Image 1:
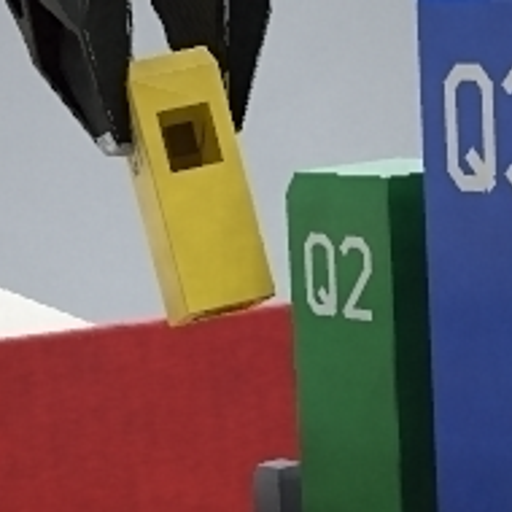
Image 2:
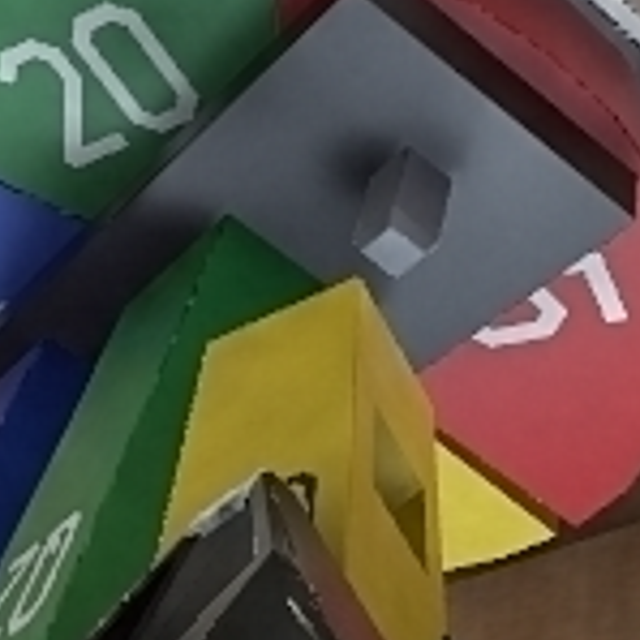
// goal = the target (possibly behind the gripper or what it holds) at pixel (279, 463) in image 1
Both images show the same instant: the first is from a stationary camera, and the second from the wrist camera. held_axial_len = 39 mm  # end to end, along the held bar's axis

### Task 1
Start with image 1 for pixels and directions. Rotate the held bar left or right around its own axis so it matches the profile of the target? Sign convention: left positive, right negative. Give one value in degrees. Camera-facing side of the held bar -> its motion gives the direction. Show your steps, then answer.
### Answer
Across its leading end, its midline runs from [178, 321] to [266, 301]
Matched to the target, that would run from [185, 318] to [259, 304]
So it's rolled about 22° left
Answer: -22
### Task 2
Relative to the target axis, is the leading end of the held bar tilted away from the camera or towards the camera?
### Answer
towards
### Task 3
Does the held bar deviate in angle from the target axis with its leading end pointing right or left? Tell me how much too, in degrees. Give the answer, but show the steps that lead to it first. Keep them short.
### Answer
Leading end at [222, 311]
30 mm back along its center line: [173, 118]
If it were straight, that would be at [210, 111]
The difference has a component of 38.5 px left
At about 6.69 px/mm, that's 38.5 / 6.69 = 5.8 mm
Its tail end leans asin(5.8 / 30) = 11° that way, so its leading end points right
Answer: right, 11°
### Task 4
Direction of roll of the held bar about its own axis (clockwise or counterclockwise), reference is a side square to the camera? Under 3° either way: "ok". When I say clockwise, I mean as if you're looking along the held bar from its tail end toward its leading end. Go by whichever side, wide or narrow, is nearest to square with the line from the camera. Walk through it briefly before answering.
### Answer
Across its leading end, its midline runs from [178, 321] to [266, 301]
Square to the camera, that would run from [177, 323] to [267, 300]
So it's rolled about 14° counterclockwise
Answer: counterclockwise
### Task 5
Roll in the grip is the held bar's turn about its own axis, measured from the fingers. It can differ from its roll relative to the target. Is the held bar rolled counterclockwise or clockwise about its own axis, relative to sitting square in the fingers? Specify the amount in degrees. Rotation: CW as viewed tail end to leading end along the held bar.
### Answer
clockwise, 13°
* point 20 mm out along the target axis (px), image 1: [272, 333]
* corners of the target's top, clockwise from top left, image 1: [253, 463], [283, 457], [306, 462], [276, 468]
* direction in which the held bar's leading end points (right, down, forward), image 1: [0.25, 0.97, -0.01]
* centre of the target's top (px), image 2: [392, 253]
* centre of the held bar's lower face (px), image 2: [321, 375]
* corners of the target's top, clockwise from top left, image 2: [352, 251], [389, 221], [433, 255], [395, 284]
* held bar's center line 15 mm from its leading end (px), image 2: [311, 492]
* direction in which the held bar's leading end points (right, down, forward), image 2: [0.00, -0.33, 0.94]
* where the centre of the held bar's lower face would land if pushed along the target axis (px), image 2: [374, 195]
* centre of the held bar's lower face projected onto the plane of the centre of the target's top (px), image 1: [231, 466]
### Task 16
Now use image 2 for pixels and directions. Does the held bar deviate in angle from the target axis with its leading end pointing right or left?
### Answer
left
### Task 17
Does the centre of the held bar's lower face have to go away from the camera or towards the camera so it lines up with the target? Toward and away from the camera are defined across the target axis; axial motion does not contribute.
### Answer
away
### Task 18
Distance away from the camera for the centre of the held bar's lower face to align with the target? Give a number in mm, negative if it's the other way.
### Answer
+6.6
